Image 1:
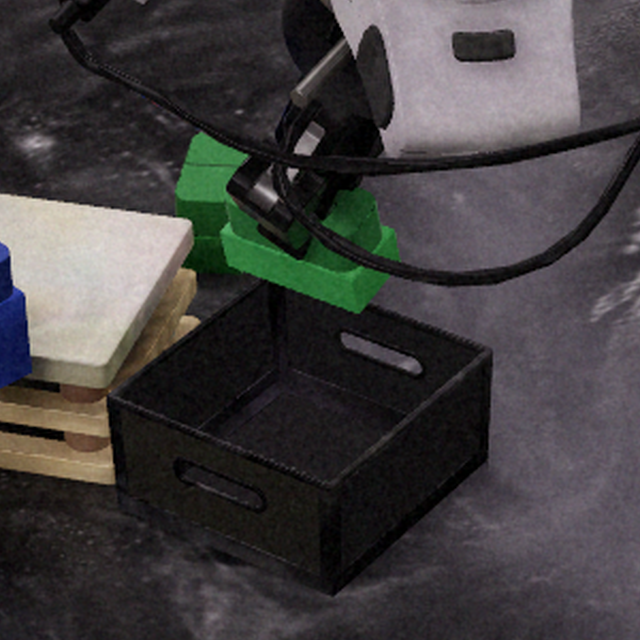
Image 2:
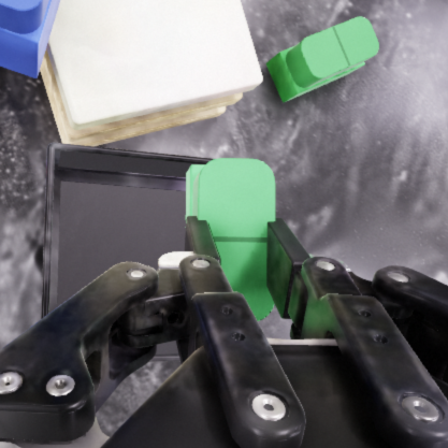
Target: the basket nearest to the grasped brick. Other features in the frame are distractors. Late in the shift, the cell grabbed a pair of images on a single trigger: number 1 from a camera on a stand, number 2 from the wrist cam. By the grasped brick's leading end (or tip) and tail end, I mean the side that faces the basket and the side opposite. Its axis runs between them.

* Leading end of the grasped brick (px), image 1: (314, 264)
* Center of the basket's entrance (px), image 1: (301, 372)
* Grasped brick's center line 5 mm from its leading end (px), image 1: (312, 255)
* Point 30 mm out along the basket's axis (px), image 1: (299, 308)
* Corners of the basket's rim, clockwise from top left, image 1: (114, 395), (274, 270), (485, 349), (331, 483)
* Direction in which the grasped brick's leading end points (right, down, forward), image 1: [0.14, 0.69, 0.71]
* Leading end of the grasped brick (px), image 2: (219, 241)
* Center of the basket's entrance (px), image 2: (153, 256)
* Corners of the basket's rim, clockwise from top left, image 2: (54, 148), (247, 165), (245, 354), (45, 361)
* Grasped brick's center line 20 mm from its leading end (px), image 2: (228, 240)
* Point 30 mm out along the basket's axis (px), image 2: (171, 256)
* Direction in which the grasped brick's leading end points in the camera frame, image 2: [-0.02, 0.05, 1.00]
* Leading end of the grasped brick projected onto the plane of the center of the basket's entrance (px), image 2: (191, 243)
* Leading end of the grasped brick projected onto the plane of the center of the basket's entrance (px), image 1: (316, 341)

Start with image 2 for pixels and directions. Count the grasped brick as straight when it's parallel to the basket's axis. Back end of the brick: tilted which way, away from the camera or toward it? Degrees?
Toward the camera, 14°

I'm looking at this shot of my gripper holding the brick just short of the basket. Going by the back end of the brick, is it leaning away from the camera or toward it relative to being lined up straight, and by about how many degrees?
Toward the camera, 14°

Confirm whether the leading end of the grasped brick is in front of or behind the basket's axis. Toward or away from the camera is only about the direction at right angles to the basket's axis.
Behind

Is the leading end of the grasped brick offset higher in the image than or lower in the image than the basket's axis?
Higher

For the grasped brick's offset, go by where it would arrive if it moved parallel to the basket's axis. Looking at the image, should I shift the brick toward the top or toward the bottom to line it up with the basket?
Shift it toward the bottom of the image.
